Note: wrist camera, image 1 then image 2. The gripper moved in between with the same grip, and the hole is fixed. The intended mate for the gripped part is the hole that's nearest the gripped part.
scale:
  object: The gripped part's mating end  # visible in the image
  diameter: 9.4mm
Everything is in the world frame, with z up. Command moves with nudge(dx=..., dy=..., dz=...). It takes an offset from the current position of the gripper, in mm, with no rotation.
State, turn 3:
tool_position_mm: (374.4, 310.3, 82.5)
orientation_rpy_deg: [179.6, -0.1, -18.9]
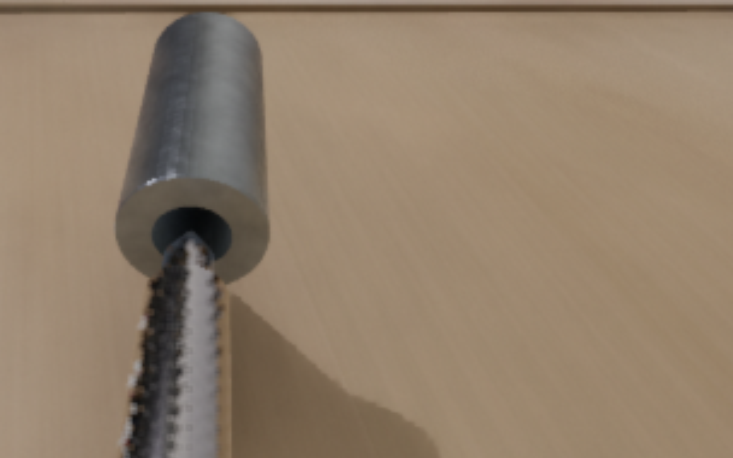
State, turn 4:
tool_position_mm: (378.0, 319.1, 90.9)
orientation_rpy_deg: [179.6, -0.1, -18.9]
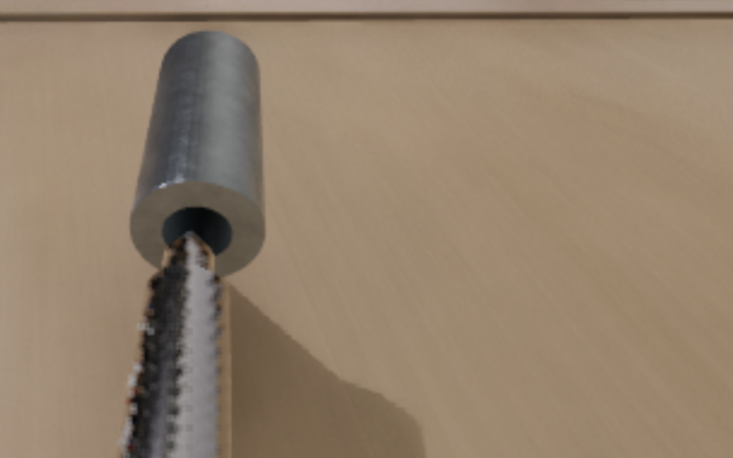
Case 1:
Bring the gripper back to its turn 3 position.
nudge(dx=-3.6, dy=-8.8, dz=-8.4)
